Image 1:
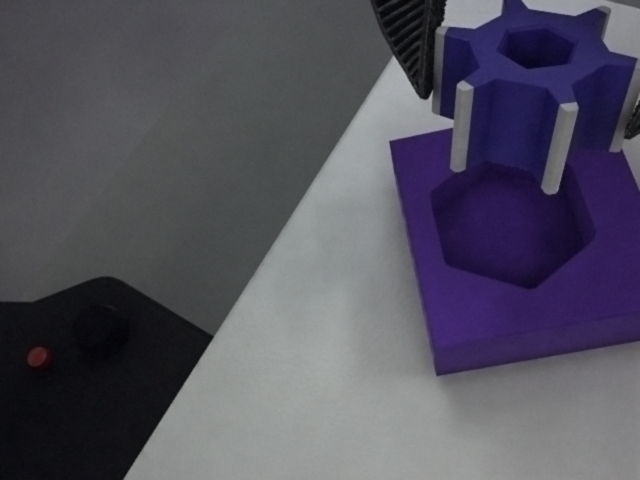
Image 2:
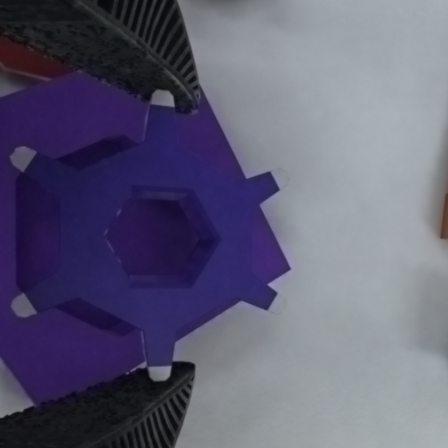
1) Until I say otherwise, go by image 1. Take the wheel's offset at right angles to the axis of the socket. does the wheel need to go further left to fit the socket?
yes
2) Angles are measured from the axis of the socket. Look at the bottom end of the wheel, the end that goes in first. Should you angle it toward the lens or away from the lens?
away
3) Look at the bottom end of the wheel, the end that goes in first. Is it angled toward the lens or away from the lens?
toward
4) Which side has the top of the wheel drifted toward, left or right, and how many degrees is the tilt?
Right, 2°
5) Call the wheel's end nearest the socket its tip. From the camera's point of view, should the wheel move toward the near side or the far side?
Toward the near side.
